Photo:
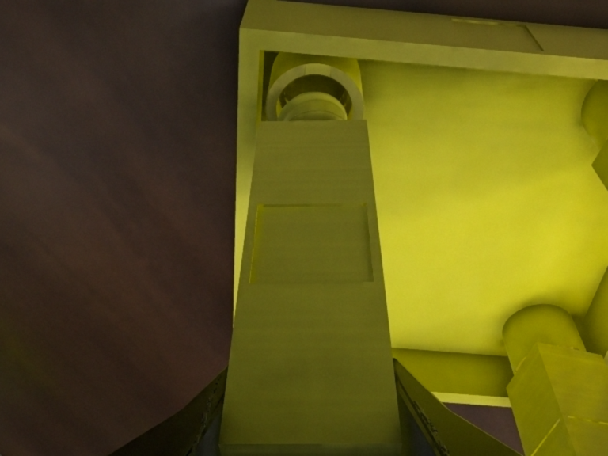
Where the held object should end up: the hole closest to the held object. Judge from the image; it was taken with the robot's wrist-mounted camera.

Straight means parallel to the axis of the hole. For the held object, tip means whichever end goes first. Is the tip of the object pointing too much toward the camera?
Yes
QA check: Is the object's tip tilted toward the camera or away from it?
The tip is tilted 5° toward the camera.
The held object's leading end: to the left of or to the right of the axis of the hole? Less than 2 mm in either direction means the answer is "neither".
neither
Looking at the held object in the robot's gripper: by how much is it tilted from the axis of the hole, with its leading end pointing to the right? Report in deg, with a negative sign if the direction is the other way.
-1
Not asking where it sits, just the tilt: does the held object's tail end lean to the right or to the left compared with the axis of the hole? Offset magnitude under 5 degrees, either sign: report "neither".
neither
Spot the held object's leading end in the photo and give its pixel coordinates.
(314, 118)
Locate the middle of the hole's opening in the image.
(314, 110)
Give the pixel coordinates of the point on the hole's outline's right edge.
(353, 111)
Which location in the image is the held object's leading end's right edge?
(347, 119)
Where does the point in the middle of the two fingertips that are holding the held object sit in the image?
(313, 352)
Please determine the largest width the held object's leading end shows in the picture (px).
65
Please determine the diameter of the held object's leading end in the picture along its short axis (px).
55
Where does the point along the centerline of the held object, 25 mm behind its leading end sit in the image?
(314, 163)
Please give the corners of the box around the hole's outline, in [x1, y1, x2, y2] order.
[276, 74, 352, 144]
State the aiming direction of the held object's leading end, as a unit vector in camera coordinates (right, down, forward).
[0.01, -0.65, 0.76]
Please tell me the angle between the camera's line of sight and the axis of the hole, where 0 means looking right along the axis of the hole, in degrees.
26
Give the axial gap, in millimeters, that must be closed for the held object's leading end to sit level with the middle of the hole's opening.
5 mm
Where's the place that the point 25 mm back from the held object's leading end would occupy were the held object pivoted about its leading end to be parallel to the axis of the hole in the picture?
(313, 157)
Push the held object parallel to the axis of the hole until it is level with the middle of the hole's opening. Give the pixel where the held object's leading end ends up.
(314, 111)
